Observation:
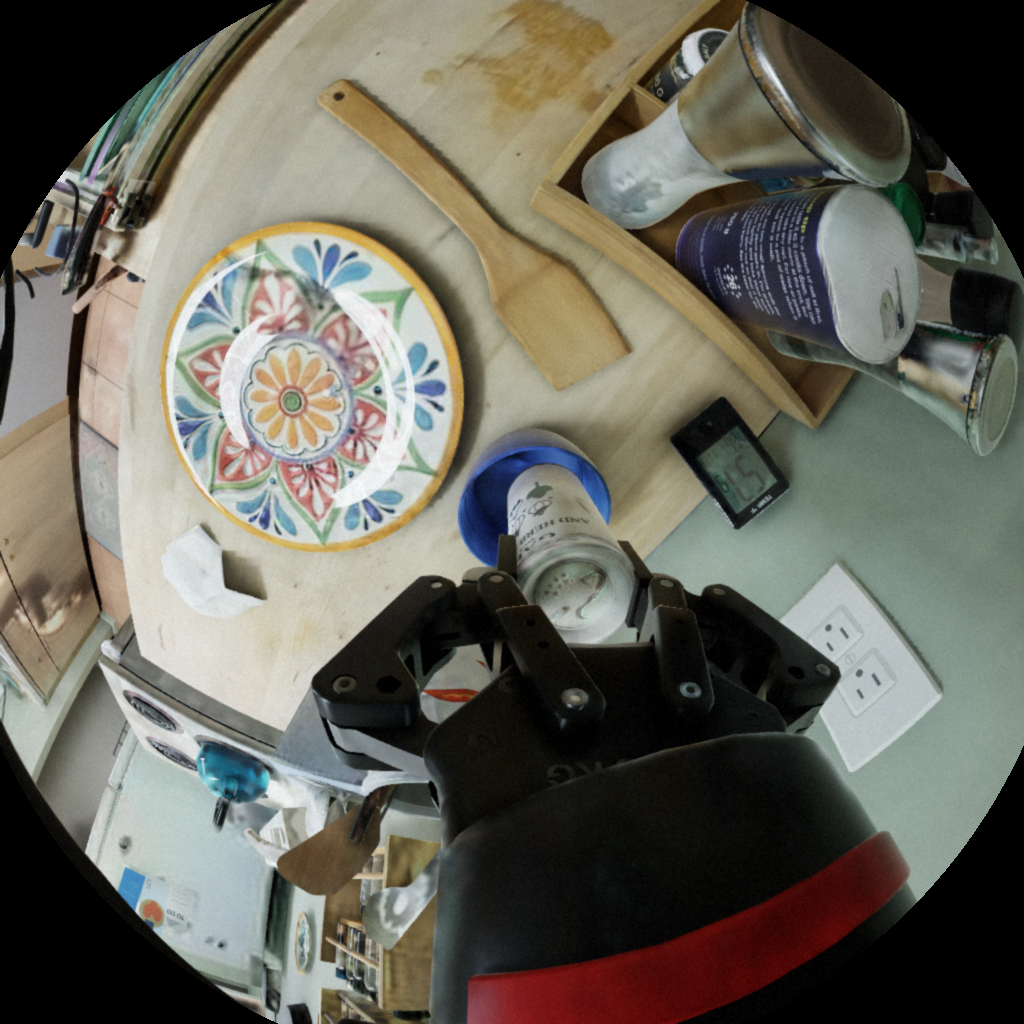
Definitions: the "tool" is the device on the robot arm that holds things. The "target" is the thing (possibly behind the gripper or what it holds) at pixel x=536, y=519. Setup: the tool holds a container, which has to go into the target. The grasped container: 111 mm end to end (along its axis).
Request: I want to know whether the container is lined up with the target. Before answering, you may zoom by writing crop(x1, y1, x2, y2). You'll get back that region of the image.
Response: crop(340, 340, 800, 800)
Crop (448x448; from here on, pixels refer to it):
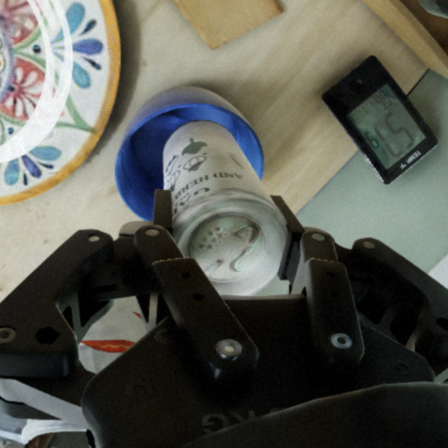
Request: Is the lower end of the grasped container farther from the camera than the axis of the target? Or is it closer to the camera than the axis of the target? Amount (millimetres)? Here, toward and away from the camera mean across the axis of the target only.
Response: closer, 21.8 mm
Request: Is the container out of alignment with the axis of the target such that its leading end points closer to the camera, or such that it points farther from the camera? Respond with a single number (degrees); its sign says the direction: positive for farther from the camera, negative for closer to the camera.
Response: 11.1
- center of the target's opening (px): [190, 174]
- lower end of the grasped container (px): [201, 157]
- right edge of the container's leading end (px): [239, 148]
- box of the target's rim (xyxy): [118, 107, 260, 228]
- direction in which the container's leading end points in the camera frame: [-0.01, -0.37, 0.93]
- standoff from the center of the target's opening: 15.9 mm
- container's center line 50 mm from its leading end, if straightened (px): [214, 204]
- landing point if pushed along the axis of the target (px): [198, 145]
